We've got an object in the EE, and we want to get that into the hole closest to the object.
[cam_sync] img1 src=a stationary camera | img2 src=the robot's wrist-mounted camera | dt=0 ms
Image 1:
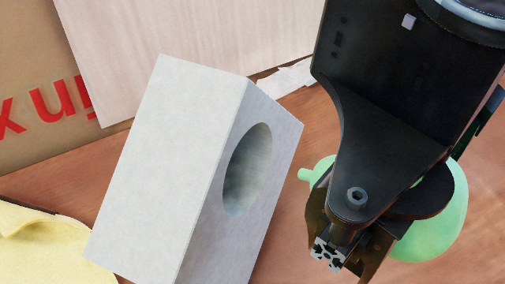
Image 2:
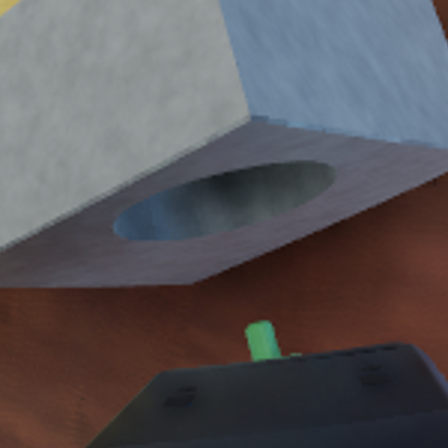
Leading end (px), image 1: (299, 173)
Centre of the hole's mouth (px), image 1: (249, 170)
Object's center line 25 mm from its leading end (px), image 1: (361, 189)
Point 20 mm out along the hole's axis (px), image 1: (293, 186)
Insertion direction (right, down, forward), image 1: [-0.87, -0.28, 0.41]
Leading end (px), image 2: (257, 323)
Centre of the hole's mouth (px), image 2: (225, 204)
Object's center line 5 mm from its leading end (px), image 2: (265, 352)
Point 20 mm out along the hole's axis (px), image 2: (255, 313)
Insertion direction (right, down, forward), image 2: [-0.27, -0.86, 0.43]
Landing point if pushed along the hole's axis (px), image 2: (221, 192)
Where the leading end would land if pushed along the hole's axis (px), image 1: (247, 155)

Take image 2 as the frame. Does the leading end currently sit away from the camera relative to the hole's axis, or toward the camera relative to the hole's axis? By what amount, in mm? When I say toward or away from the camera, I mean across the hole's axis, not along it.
Toward, 8.6 mm

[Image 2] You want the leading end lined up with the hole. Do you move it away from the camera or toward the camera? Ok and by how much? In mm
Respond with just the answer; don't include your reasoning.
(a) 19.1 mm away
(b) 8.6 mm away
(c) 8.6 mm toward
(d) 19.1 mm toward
b

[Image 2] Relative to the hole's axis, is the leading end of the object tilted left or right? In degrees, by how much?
0 deg

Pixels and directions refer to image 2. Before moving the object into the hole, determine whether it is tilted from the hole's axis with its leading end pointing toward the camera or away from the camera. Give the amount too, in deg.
Away, 6 deg

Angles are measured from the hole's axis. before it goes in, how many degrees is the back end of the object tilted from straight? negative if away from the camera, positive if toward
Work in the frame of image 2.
+6°
